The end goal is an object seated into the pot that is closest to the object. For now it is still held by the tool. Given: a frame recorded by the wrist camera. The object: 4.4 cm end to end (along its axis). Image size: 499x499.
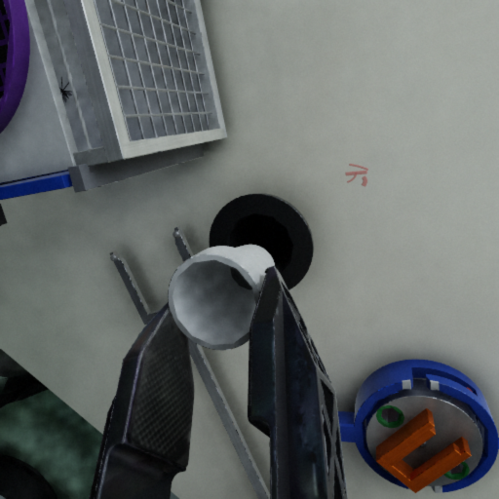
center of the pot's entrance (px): (259, 247)
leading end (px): (252, 267)
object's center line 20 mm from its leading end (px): (236, 281)
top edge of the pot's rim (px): (259, 215)
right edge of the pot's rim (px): (291, 249)
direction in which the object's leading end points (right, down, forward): [0.29, -0.22, 0.93]
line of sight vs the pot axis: 23 deg
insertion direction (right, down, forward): [0.27, -0.30, 0.91]
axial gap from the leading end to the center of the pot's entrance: 22.1 mm
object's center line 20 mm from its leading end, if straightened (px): (238, 285)
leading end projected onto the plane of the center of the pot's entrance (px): (264, 251)
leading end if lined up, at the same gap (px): (246, 262)
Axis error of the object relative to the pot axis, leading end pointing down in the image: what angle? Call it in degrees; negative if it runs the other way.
5
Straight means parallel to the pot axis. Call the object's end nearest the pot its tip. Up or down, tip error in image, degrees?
Down 5°
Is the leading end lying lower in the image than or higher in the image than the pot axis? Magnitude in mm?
1.9 mm lower
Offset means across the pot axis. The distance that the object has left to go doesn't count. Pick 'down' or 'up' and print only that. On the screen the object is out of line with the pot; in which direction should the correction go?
up
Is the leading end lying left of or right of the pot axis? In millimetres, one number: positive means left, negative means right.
-2.6
